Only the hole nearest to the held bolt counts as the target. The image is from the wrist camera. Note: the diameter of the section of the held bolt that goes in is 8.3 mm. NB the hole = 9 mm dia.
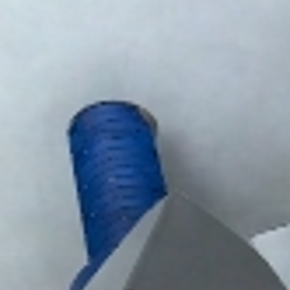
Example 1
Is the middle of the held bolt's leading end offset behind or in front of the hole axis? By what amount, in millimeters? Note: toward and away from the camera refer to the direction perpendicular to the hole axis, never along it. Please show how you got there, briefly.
Leading end at (110,135), hole at (113,133)
Gap along the axis ≈ 3.5 mm
Pushed straight in, it lands at (109,109)
Its miss has a component of 23.4 px toward the viewer
Scale that way ≈ 6.82 px/mm
Offset = 23.4 / 6.82 = 3.4 mm
Answer: In front, 3.4 mm
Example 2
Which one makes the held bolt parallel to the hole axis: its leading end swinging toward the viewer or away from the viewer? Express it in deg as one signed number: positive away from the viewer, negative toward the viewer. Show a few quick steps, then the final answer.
Leading end at (110,135)
10 mm back along its center line: (123,206)
If it were straight, that would be at (112,214)
The difference has a component of 6.4 px toward the viewer
At about 6.92 px/mm, that's 6.4 / 6.92 = 0.9 mm
Its back end leans asin(0.9 / 10) = 5° that way, so its leading end points away from the viewer
Answer: -5
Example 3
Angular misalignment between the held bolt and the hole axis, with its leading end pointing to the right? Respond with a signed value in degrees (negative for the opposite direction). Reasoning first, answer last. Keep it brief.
Leading end at (110,135)
10 mm back along its center line: (123,206)
If it were straight, that would be at (112,214)
The difference has a component of 12.0 px to the right
At about 10.82 px/mm, that's 12.0 / 10.82 = 1.1 mm
Its back end leans asin(1.1 / 10) = 6° that way, so its leading end points to the left
Answer: -6
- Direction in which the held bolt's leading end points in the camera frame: [-0.09, -0.64, 0.76]
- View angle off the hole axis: 47°
